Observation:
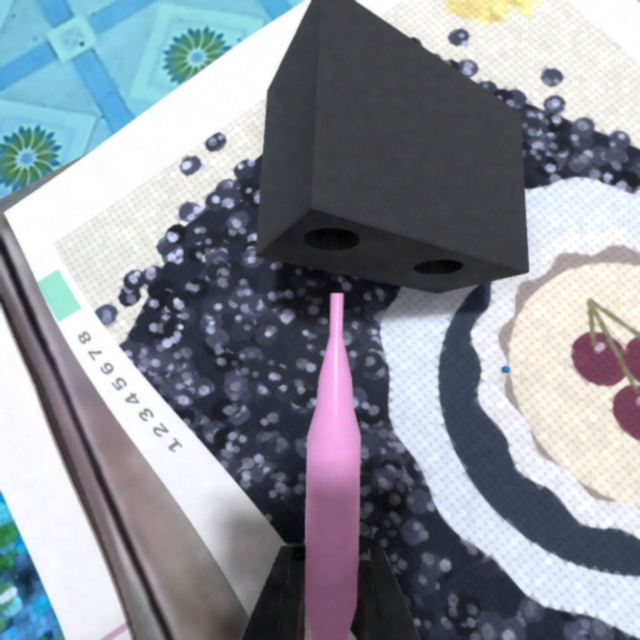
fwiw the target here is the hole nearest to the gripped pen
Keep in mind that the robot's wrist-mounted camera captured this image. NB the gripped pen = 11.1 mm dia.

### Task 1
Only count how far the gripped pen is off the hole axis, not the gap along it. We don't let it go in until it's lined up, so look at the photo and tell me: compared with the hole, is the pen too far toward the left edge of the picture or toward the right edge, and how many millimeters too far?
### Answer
Toward the right edge, 2 mm

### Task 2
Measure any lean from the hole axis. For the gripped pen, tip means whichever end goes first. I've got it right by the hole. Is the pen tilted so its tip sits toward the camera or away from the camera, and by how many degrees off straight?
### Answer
Tip toward the camera, 5.7°

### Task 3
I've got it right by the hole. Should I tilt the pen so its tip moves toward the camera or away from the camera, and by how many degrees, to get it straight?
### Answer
Tip away from the camera, 5.7°

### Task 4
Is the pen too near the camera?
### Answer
Yes

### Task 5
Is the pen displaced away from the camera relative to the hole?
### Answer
No
